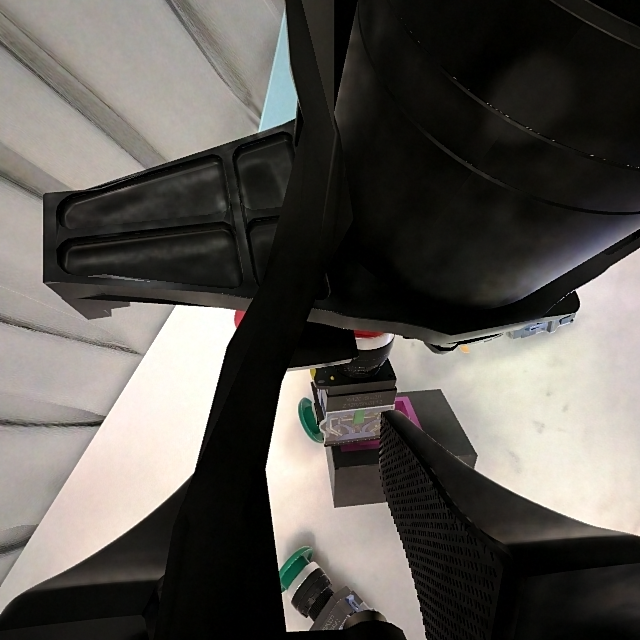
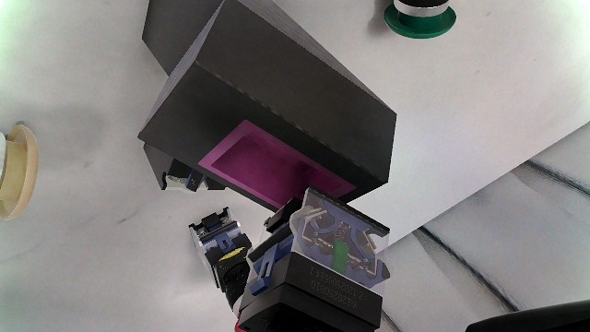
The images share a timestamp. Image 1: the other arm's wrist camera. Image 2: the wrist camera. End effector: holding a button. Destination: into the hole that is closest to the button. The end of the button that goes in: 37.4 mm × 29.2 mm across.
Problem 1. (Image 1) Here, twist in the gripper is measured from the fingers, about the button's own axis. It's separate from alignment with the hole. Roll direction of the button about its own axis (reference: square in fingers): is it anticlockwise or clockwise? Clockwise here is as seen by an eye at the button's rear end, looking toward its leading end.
Clockwise
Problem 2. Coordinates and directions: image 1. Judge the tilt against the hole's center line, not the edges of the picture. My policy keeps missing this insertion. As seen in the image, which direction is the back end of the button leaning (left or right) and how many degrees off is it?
Right, 4 degrees
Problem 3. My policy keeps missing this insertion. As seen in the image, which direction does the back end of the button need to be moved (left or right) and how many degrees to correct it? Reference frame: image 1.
Left, 4 degrees
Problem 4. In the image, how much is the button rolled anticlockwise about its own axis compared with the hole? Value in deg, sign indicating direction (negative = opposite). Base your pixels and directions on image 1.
4
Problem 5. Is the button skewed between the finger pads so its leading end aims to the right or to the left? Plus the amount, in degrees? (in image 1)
3° left
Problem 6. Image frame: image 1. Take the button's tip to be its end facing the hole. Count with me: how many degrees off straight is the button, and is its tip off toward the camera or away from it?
4 degrees, away from the camera.
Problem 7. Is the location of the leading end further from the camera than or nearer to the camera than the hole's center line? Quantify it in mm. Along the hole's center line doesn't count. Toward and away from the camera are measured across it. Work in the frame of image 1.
14.9 mm nearer
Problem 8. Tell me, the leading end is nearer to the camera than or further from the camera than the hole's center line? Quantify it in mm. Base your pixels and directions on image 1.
14.9 mm nearer
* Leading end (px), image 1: (349, 419)
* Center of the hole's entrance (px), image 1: (377, 421)
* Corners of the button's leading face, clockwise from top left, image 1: (313, 401), (371, 395), (388, 438), (323, 447)
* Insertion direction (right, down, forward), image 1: [0.01, 0.86, 0.52]
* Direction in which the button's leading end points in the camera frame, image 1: [-0.04, 0.81, 0.59]
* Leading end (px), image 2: (325, 224)
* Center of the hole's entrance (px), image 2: (274, 175)
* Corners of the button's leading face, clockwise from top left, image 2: (263, 220), (308, 181), (391, 229), (339, 260)
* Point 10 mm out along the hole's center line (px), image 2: (268, 198)
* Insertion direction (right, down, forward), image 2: [0.22, -0.79, 0.57]
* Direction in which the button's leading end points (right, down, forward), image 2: [0.20, -0.73, 0.65]
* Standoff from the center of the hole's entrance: 15.0 mm
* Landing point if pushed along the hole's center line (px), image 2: (332, 188)
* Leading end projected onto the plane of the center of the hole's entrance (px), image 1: (348, 439)
